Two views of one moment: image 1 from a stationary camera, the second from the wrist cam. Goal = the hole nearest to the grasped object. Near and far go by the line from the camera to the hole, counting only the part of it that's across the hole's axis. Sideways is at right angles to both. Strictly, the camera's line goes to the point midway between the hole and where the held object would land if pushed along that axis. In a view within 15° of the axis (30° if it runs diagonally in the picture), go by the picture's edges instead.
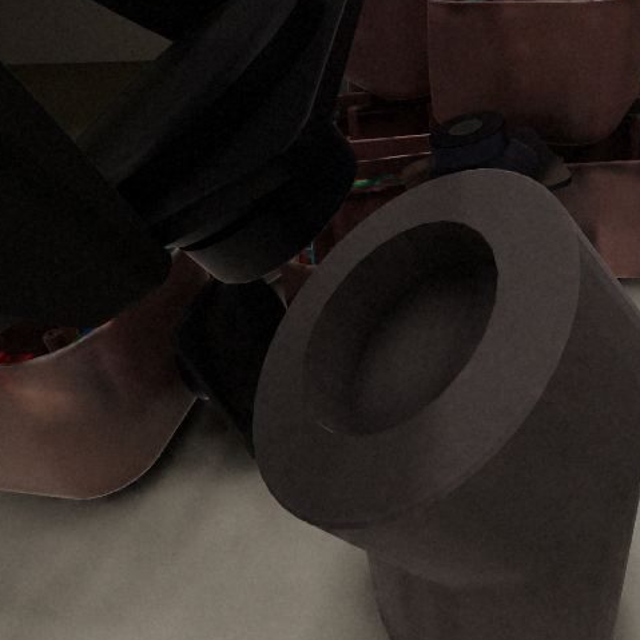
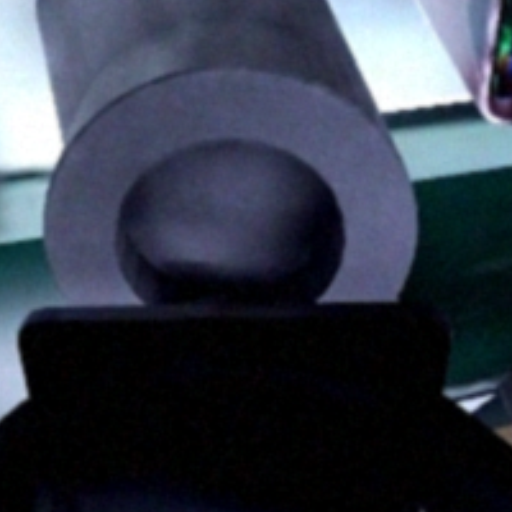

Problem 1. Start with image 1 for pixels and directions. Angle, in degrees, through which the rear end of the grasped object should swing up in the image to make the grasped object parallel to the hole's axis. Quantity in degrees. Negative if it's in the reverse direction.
-3
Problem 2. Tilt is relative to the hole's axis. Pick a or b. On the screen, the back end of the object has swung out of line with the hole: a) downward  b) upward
b
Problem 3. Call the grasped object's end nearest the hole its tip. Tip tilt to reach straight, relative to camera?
3° toward the camera.
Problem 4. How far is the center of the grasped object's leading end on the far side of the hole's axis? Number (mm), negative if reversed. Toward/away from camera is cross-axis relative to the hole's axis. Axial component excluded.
-1.9
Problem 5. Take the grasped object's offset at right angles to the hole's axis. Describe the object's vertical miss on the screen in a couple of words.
Too far up
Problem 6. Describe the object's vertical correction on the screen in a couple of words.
Move it down
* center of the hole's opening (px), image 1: (391, 317)
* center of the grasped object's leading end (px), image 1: (285, 210)
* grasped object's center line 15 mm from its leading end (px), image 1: (212, 138)
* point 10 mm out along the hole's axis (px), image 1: (354, 287)
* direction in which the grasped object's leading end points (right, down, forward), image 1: [0.55, 0.62, 0.56]
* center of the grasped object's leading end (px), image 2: (231, 358)
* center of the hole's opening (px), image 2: (229, 243)
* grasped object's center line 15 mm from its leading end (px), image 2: (234, 434)
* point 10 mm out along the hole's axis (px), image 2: (230, 273)
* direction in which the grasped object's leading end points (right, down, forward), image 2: [0.02, -0.53, 0.85]
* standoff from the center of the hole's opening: 29.3 mm
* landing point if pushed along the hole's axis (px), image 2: (228, 256)
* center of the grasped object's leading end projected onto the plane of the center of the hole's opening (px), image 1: (403, 312)
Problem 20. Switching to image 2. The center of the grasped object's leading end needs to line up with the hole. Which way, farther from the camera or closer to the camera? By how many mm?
2.8 mm closer
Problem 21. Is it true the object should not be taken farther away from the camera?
Yes
